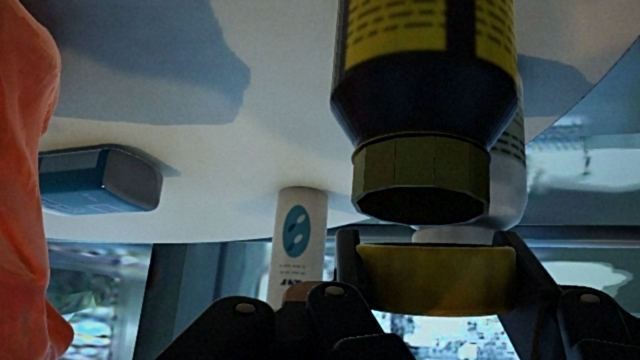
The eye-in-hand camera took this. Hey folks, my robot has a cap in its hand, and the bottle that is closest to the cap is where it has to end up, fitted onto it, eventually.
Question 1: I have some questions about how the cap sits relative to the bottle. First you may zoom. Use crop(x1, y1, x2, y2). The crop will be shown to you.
crop(310, 100, 570, 360)
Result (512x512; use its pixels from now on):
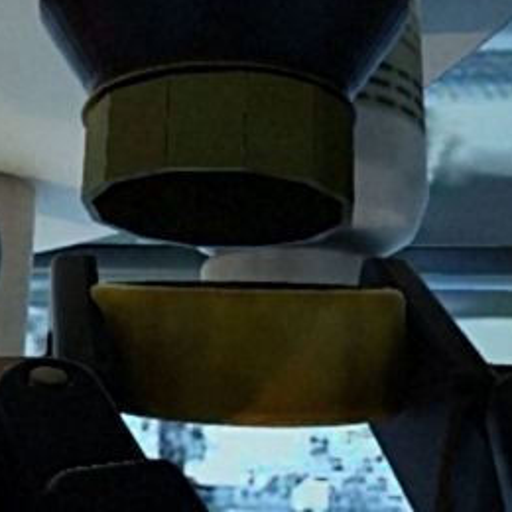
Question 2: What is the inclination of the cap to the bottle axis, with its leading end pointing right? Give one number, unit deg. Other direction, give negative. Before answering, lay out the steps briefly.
Leading end at (242, 283)
10 mm back along its center line: (241, 358)
If it were straight, that would be at (241, 357)
The difference has a component of 0.4 px right
At about 7.66 px/mm, that's 0.4 / 7.66 = 0.1 mm
Its back end leans asin(0.1 / 10) = 1° that way, so its leading end points left
=> -1
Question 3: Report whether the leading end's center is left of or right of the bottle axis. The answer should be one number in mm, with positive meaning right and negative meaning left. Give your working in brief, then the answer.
Leading end at (242, 283), bottle at (216, 213)
Gap along the axis ≈ 8.1 mm
Pushed straight on, it lands at (242, 226)
Its miss has a component of 26.6 px right
Scale that way ≈ 7.5 px/mm
Offset = 26.6 / 7.5 = 3.5 mm
=> 3.5
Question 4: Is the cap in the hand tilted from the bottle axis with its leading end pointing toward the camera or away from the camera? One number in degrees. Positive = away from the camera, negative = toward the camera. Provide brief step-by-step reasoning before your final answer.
If it were straight, the cap would be seen about 76° from end-on
It's seen about 92° from end-on
Its back end leans 92 - 76 = 16° away from the camera, so its leading end points toward the camera
=> -16
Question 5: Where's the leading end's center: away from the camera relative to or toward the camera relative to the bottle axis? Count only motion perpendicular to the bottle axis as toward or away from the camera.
away
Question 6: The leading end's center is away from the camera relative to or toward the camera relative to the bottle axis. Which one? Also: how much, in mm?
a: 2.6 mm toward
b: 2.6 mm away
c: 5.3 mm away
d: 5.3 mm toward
c
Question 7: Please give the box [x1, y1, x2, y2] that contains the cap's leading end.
[87, 277, 405, 290]
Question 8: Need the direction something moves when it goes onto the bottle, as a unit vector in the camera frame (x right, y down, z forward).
[0.08, -0.94, 0.34]
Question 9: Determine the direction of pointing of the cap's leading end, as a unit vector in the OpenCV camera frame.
[0.02, -1.00, 0.08]
